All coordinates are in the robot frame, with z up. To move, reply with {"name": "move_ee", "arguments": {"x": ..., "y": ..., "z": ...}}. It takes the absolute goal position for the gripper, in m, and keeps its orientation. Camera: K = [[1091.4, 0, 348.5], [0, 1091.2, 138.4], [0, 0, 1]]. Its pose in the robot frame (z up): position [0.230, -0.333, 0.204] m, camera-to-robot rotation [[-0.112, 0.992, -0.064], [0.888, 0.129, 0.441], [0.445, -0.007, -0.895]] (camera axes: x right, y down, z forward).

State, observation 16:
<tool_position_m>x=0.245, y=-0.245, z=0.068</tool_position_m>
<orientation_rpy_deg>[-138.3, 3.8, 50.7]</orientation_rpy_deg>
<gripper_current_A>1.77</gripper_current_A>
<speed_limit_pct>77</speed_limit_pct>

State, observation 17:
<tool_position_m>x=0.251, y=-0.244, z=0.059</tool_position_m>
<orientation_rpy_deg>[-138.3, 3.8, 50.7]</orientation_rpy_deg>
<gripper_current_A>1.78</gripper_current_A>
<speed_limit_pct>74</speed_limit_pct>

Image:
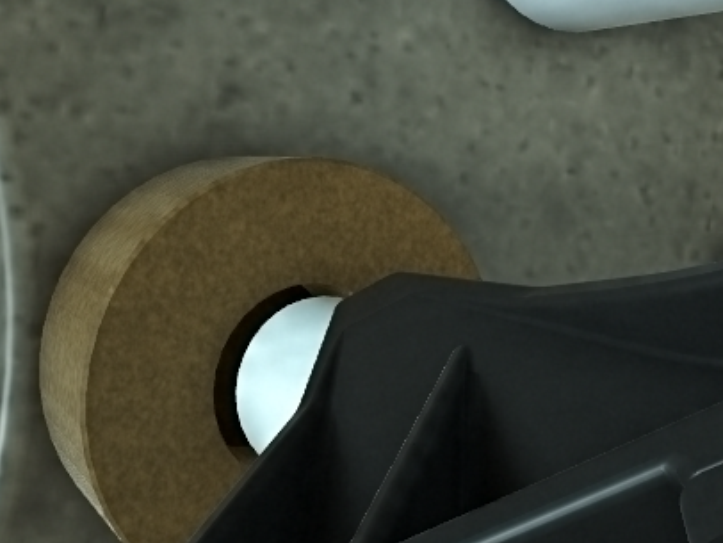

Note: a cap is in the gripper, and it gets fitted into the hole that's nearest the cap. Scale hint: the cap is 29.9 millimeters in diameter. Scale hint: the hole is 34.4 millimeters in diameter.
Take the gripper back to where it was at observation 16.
{"name": "move_ee", "arguments": {"x": 0.245, "y": -0.245, "z": 0.068}}
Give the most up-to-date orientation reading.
[-138.3, 3.8, 50.7]
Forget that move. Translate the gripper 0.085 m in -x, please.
{"name": "move_ee", "arguments": {"x": 0.166, "y": -0.244, "z": 0.059}}
